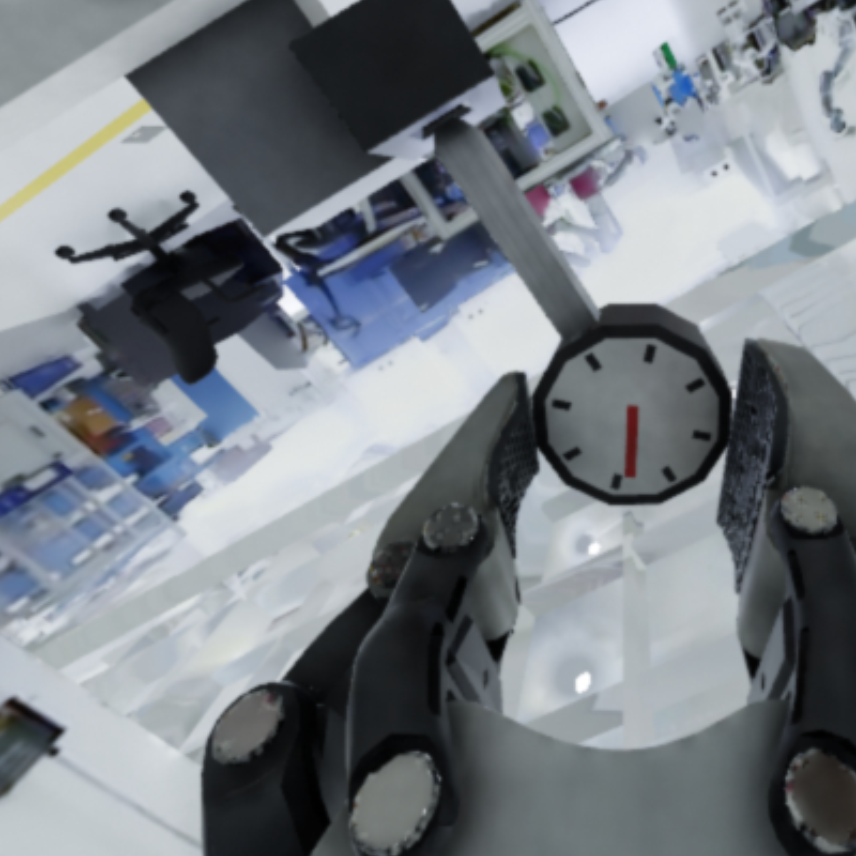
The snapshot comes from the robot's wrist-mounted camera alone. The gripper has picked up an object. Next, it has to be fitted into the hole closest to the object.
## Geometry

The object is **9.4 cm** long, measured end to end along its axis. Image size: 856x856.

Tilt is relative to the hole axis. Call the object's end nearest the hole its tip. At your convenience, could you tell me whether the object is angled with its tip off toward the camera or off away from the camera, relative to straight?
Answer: Away

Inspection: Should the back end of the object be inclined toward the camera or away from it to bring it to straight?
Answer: The back end should be inclined 6° away from the camera.

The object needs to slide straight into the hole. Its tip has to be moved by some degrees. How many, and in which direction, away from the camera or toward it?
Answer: 6 degrees, toward the camera.
